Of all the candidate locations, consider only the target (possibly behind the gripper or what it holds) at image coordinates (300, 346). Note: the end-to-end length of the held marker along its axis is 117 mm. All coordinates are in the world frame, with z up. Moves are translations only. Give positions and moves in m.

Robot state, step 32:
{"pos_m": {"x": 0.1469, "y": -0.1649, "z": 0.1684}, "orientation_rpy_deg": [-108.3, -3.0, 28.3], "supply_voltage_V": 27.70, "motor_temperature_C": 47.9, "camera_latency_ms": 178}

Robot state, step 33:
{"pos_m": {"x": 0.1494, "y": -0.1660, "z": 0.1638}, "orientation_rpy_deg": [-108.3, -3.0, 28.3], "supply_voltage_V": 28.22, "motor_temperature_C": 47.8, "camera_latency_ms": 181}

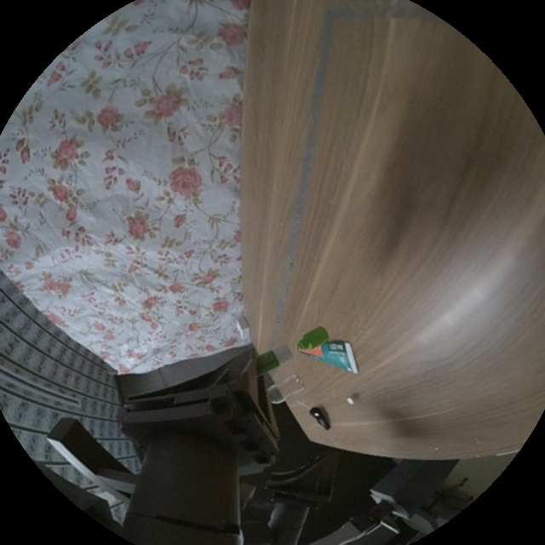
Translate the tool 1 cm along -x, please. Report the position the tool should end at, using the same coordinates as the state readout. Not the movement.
{"x": 0.1394, "y": -0.1660, "z": 0.1638}
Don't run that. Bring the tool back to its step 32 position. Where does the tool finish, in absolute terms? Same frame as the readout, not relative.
{"x": 0.1469, "y": -0.1649, "z": 0.1684}
